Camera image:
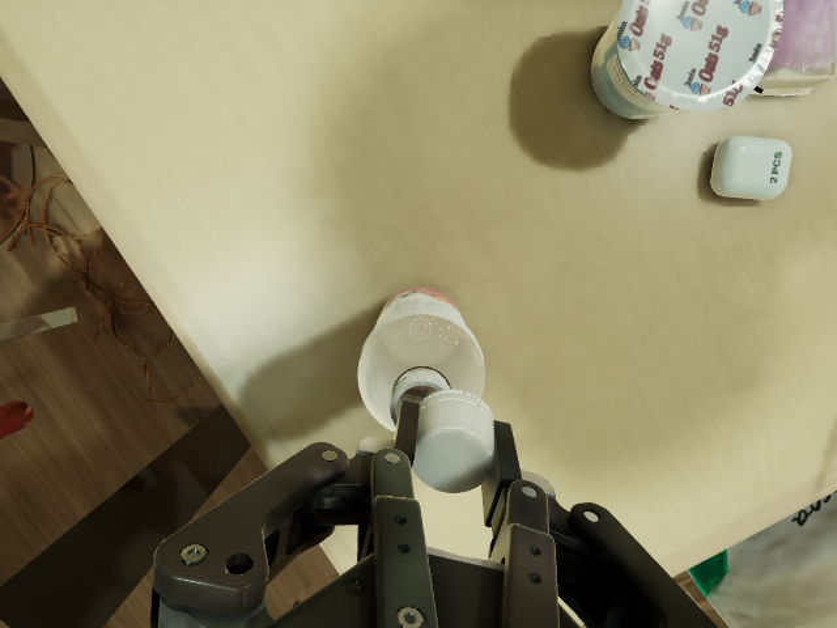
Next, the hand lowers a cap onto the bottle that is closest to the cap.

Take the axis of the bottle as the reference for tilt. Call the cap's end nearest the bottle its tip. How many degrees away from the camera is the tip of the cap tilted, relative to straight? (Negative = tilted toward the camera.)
-14.9°

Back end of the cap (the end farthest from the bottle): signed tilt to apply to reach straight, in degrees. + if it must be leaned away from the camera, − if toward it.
-14.9°

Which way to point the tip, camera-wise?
Away from the camera.

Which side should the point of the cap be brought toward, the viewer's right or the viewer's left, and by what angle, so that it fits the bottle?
The viewer's left, 6.0°

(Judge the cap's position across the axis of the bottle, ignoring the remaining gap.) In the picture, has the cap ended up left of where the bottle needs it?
No

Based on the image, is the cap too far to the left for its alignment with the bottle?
No

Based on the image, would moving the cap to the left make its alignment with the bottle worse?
No

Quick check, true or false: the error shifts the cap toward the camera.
False
